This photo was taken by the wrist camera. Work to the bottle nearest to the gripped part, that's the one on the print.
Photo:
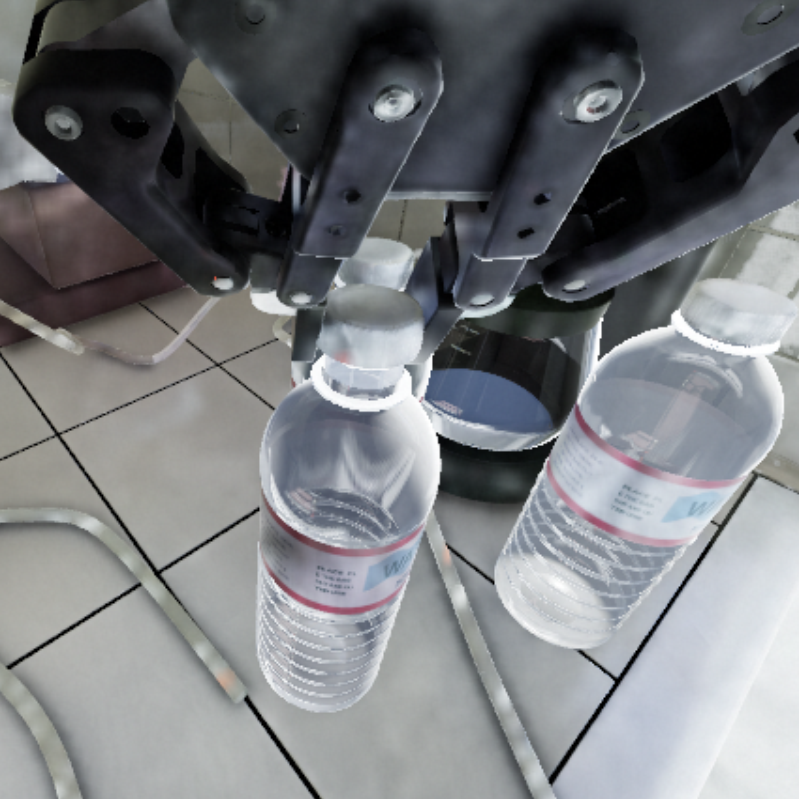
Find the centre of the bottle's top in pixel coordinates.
(365, 348)
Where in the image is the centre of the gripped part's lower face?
(366, 340)
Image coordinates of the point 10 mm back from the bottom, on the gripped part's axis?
(371, 309)
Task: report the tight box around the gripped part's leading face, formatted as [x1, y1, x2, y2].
[314, 315, 420, 370]
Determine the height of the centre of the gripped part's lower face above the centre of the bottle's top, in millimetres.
7 mm
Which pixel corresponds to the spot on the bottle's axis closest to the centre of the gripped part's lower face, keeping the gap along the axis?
(368, 328)
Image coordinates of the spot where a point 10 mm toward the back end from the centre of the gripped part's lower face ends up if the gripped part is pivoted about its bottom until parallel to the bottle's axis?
(371, 310)
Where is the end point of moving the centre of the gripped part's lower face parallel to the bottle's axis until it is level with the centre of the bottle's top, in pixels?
(363, 360)
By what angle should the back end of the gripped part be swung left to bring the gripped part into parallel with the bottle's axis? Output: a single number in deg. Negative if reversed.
0
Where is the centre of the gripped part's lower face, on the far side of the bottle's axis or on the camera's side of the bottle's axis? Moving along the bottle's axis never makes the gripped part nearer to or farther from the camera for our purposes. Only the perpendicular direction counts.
Camera's side
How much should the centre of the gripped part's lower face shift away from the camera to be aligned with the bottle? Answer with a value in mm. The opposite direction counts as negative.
7
